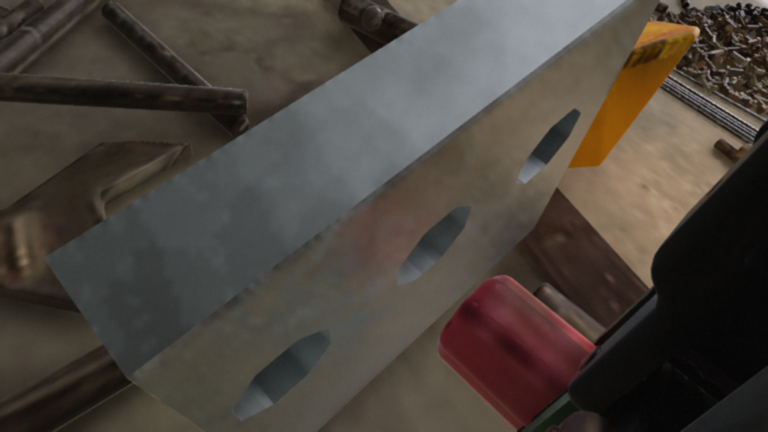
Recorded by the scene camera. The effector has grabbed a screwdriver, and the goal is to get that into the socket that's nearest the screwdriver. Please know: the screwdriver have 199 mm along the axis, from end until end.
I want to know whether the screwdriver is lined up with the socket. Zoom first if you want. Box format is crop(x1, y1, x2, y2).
crop(290, 82, 640, 432)
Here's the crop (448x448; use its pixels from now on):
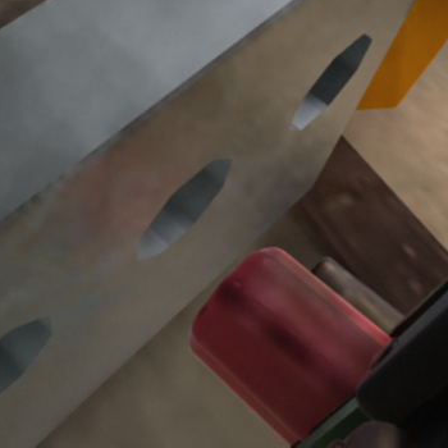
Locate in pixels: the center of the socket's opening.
(184, 210)
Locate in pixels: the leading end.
(225, 291)
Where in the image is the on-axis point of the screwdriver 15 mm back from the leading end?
(293, 350)
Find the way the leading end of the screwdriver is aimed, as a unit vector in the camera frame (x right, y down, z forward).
[-0.70, -0.59, 0.39]
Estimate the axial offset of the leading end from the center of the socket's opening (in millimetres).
15.3
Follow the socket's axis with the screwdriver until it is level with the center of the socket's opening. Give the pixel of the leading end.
(163, 233)
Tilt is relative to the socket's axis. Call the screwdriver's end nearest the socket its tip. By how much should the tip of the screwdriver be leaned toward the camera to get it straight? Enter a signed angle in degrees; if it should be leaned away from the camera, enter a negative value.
2.2°
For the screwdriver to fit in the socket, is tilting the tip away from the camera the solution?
No
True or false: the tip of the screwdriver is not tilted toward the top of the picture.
True
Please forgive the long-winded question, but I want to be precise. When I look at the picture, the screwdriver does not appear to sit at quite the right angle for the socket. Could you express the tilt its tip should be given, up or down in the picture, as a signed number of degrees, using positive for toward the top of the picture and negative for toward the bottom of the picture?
+2.3°
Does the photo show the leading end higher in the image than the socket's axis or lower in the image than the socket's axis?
Lower
